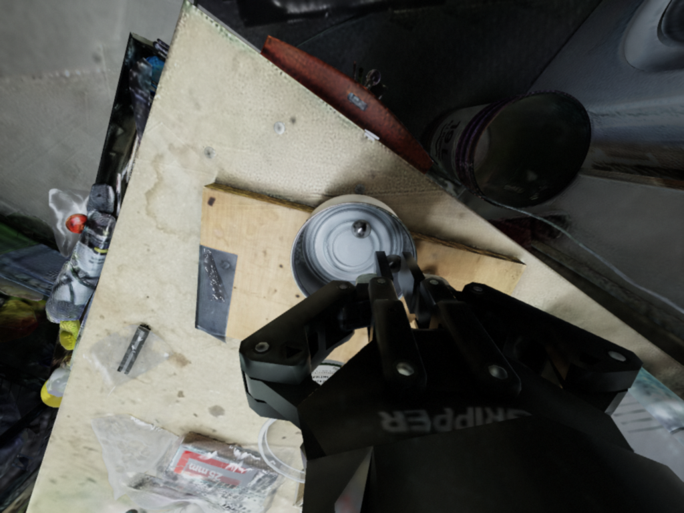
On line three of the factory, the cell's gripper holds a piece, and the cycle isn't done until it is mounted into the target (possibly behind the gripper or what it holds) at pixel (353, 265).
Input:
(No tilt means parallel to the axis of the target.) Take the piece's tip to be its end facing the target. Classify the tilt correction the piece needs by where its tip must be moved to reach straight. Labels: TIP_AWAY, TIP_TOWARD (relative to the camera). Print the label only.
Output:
TIP_AWAY
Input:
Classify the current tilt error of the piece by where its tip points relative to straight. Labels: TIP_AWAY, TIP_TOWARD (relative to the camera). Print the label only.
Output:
TIP_TOWARD
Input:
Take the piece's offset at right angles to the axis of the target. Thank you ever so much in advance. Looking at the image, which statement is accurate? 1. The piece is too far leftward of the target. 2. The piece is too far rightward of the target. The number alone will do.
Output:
2
